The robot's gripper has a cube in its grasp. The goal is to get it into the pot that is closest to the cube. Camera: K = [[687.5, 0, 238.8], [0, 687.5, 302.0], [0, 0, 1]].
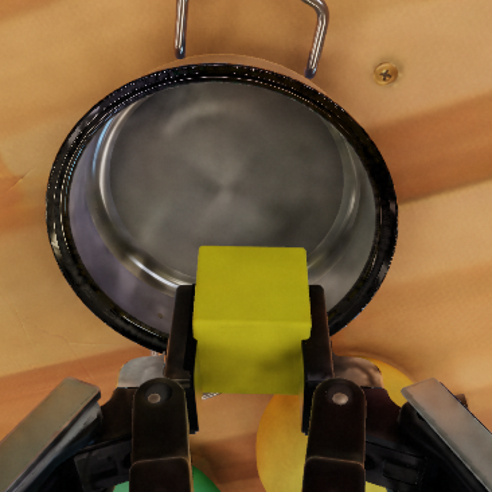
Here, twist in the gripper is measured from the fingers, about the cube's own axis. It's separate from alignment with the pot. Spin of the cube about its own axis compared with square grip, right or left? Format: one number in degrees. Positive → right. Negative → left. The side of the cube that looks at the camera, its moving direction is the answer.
2
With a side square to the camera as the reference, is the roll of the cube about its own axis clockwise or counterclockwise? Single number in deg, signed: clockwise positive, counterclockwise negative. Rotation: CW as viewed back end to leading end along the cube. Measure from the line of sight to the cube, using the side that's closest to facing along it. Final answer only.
1
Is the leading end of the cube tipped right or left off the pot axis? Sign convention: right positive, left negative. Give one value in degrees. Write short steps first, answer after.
Leading end at (251, 283)
20 mm back along its center line: (250, 335)
If it were straight, that would be at (249, 328)
The difference has a component of 2.2 px right
At about 3.75 px/mm, that's 2.2 / 3.75 = 0.6 mm
Its back end leans asin(0.6 / 20) = 2° that way, so its leading end points left
So: -2
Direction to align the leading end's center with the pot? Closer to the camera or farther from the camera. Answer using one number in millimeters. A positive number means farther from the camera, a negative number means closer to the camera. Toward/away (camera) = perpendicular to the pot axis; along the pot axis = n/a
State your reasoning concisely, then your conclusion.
Leading end at (251, 283), pot at (220, 238)
Gap along the axis ≈ 7.1 mm
Pushed straight in, it lands at (251, 268)
Its miss has a component of 27.8 px farther from the camera
Scale that way ≈ 2.83 px/mm
Offset = 27.8 / 2.83 = 9.8 mm
So: -9.8
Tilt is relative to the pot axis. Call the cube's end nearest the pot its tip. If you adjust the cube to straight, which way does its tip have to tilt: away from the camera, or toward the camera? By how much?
Away from the camera, 7 degrees
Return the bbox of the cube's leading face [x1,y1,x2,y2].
[198, 243, 306, 318]
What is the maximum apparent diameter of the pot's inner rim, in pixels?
341 px
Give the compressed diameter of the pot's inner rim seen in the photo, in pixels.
287 px
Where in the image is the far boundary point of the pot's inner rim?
(213, 361)
